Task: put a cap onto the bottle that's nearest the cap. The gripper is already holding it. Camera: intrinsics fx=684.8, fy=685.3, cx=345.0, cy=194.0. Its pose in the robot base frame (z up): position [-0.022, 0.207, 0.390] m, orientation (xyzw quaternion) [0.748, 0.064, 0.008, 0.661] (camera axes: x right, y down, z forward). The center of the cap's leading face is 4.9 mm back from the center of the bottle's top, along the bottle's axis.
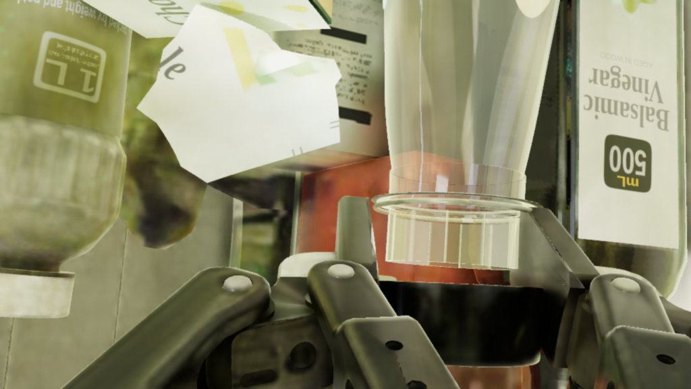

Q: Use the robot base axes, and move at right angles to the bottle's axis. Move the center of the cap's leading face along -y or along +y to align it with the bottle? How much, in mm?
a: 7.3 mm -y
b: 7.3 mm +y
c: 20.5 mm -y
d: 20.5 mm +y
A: c
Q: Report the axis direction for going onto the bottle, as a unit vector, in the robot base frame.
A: [0.00, 0.00, -1.00]
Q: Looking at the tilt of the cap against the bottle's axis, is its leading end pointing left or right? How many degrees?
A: Left, 1°
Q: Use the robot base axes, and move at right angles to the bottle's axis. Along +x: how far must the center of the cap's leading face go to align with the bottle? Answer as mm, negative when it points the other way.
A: 5.8
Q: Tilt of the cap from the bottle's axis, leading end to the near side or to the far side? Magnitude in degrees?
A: 0°
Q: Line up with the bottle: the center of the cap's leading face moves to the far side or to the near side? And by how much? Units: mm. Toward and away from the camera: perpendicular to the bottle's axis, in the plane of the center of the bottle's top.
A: Unclear from this view: probably between 14.0 mm to the far side and 45.0 mm to the far side. I'd look again from closer, or from another side.
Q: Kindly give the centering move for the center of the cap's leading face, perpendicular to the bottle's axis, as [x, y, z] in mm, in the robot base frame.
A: [5.8, -20.5, 0.0]
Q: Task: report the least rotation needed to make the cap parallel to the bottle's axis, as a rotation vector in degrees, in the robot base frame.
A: [0, -1, 0]
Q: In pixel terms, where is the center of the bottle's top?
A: (452,265)
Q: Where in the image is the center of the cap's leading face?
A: (449,283)
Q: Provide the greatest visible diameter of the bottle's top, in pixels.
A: 136 px
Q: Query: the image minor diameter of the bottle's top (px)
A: 5 px
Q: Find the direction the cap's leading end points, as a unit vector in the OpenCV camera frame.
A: [0.05, -0.99, 0.13]
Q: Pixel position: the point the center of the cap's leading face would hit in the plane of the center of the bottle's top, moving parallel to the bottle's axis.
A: (450,261)
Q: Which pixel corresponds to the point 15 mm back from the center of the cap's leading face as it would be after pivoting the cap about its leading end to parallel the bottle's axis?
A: (446,352)
